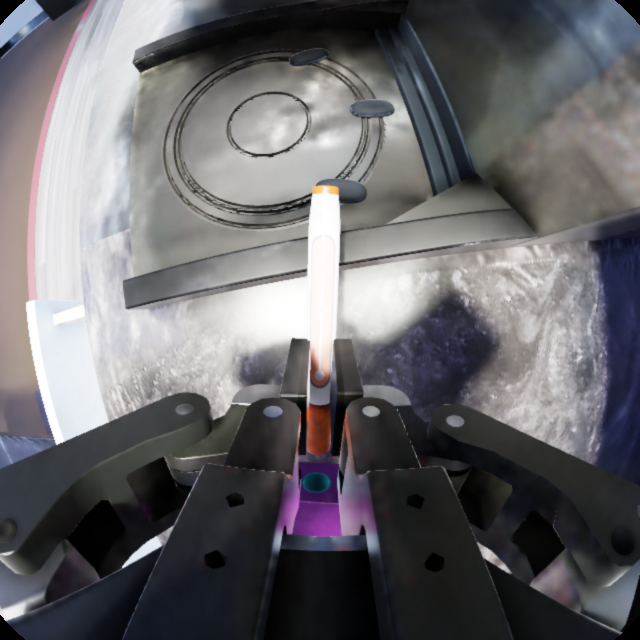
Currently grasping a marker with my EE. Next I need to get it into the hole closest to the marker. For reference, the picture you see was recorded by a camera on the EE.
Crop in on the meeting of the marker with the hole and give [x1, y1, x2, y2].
[260, 360, 440, 540]
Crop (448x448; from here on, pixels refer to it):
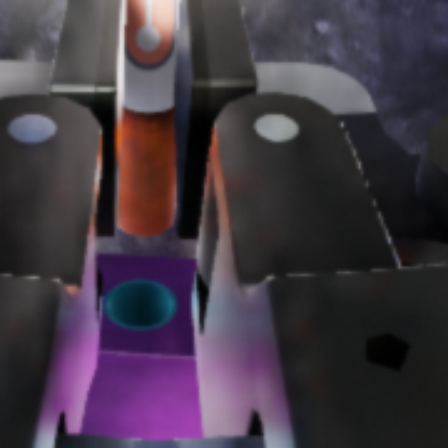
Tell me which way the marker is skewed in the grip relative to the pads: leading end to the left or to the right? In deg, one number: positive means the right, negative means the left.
0
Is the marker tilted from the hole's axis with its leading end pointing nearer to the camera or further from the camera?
further
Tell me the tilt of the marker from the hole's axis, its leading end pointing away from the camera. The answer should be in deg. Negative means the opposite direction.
2
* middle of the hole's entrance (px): (140, 304)
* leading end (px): (143, 217)
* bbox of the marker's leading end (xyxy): [112, 198, 174, 237]
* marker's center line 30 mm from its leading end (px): (148, 59)
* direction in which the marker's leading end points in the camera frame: [-0.03, 0.96, 0.28]
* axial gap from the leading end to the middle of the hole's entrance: 21.0 mm
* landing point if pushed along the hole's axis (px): (143, 305)
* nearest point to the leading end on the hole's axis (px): (140, 216)
